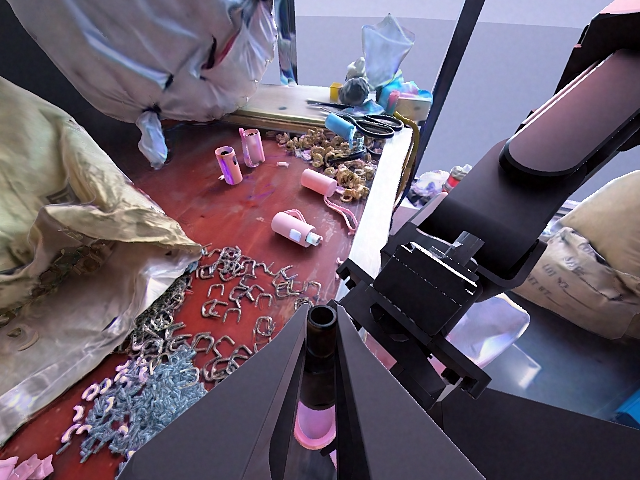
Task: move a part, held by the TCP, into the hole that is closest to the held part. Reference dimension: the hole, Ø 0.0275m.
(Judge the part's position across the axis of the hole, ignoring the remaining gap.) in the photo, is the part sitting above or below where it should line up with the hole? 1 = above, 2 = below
1
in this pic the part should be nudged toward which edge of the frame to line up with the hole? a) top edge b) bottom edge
b
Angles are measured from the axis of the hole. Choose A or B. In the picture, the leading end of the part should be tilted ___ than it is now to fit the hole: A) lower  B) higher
B
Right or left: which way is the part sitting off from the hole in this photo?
right
